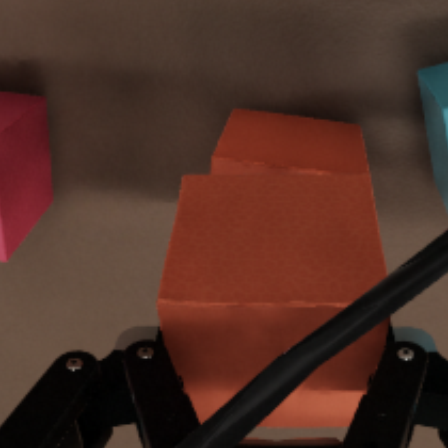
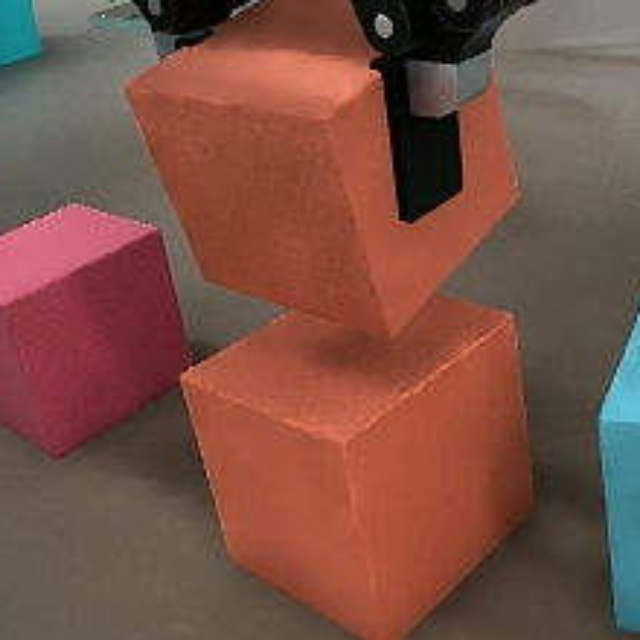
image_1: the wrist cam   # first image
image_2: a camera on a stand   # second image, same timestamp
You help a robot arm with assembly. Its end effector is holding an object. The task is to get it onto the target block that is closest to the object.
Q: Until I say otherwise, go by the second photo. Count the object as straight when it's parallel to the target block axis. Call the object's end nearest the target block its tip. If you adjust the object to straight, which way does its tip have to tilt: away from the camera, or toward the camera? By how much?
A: Toward the camera, 9.7 degrees
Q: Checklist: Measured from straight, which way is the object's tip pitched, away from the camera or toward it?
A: The tip is pitched 9.7° away from the camera.
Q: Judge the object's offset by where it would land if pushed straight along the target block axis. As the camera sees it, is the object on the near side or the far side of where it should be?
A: the far side
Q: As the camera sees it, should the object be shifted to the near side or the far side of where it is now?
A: the near side
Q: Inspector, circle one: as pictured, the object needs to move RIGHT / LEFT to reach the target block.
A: Left
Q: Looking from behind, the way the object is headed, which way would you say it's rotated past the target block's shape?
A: Counterclockwise.
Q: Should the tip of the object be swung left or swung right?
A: It should be swung left.
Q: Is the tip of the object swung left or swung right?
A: It's swung right.
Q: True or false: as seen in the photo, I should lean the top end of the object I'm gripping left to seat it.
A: False
